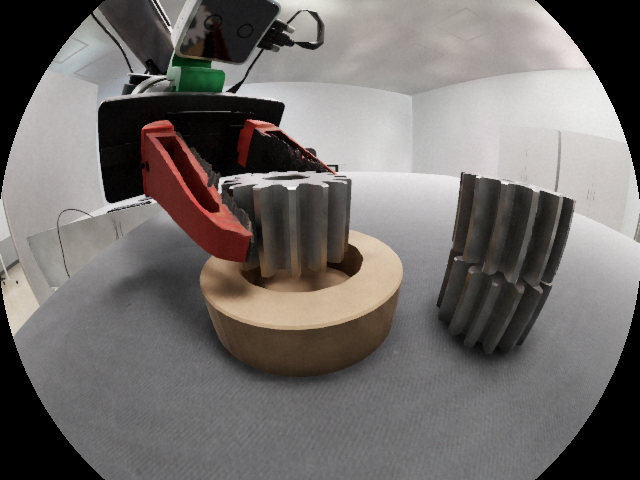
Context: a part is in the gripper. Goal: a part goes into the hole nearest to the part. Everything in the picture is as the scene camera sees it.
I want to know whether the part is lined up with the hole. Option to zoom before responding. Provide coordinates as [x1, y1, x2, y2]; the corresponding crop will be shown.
[180, 100, 420, 340]
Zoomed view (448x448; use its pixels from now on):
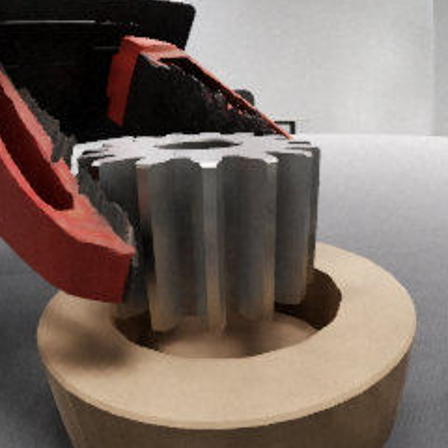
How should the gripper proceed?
Shift the part 4 mm right and 3 mm towards the camera. Then slide it straight in.
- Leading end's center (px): (203, 274)
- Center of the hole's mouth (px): (224, 292)
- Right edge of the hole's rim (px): (337, 283)
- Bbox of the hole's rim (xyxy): [108, 251, 341, 358]
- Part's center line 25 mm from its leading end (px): (198, 145)
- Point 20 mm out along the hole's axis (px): (218, 189)
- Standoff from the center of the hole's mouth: 3 mm
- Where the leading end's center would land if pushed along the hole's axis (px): (204, 287)
